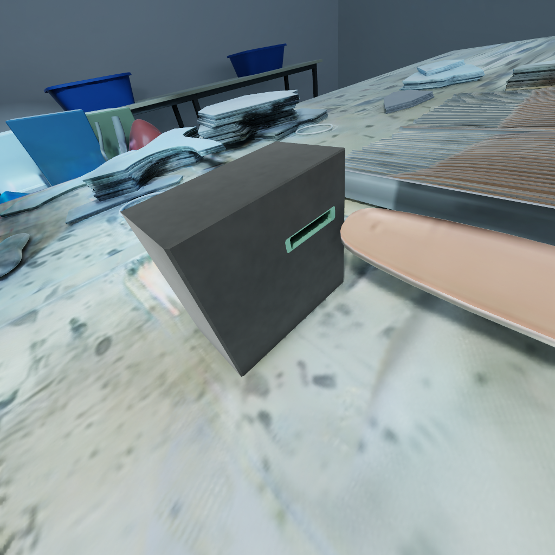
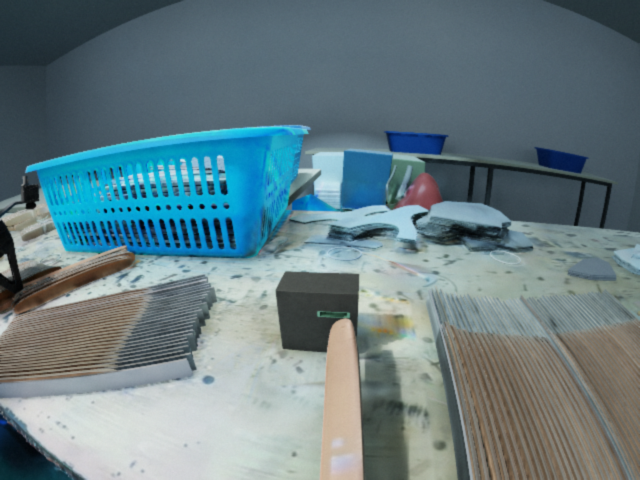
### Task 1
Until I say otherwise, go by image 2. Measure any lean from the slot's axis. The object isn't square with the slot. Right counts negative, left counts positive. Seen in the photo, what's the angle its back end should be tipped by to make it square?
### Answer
5°

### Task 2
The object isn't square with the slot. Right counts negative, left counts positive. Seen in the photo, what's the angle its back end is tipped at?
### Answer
-5°

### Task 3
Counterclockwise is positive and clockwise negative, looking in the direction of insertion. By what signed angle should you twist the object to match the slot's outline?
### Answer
-22°

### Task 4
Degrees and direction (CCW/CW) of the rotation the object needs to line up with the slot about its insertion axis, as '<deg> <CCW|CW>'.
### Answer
22 CW

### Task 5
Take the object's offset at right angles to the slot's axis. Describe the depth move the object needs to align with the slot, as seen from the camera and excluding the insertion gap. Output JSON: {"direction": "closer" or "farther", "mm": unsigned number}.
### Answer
{"direction": "farther", "mm": 1.3}

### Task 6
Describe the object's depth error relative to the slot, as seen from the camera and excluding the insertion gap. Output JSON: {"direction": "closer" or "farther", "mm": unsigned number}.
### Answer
{"direction": "closer", "mm": 1.3}

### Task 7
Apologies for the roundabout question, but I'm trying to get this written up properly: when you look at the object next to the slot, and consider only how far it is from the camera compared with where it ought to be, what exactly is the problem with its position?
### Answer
It's too close to the camera

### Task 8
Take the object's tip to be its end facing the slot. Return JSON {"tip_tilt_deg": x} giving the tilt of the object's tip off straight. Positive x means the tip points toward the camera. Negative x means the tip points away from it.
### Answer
{"tip_tilt_deg": 4}

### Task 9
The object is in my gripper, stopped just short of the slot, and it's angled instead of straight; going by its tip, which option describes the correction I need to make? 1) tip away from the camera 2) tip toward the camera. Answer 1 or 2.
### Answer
1

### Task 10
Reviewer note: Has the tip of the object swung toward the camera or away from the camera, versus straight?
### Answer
The tip has swung 4° toward the camera.

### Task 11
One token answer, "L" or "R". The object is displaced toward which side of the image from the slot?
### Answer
R
